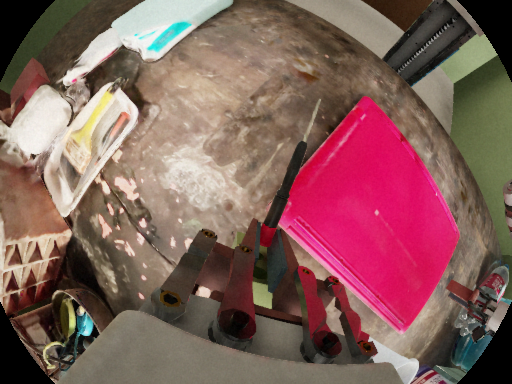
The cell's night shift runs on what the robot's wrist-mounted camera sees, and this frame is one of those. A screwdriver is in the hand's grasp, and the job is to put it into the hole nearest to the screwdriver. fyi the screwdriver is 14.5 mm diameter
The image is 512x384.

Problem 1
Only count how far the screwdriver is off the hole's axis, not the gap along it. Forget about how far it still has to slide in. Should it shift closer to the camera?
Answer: Yes
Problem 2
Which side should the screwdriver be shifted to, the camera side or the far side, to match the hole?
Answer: The camera side, 3.0 mm.
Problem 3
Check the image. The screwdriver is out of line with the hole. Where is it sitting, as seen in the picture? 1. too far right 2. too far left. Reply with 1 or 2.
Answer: 1
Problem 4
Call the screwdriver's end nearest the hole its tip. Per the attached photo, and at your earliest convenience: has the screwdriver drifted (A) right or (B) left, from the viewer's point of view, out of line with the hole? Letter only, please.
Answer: A
